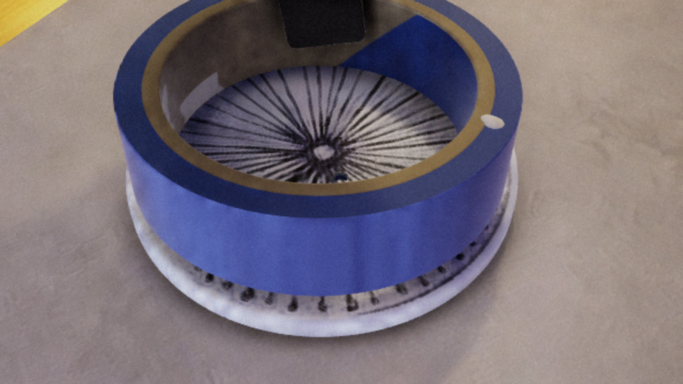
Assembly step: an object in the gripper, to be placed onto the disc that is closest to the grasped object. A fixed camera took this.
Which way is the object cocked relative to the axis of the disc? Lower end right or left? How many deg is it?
Left, 1 degree
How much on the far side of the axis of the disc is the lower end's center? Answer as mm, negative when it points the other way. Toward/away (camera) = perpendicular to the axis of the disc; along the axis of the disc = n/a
-4.7
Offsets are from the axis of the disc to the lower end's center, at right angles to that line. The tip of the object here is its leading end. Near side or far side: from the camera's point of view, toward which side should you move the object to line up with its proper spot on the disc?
Far side
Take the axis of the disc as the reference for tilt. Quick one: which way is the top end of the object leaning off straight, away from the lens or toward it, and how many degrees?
Away from the lens, 6°
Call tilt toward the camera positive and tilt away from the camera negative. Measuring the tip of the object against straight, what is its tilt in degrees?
+6°
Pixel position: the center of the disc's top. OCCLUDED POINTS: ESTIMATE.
(322, 153)
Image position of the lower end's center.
(319, 150)
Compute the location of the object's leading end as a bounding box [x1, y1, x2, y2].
[130, 46, 505, 296]
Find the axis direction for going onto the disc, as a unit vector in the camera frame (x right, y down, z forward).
[-0.01, 0.64, 0.77]
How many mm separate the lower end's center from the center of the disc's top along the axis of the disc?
6.6 mm
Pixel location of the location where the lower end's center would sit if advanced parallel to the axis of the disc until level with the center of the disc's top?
(319, 167)
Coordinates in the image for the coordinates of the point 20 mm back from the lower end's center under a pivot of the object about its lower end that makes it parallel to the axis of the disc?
(318, 93)
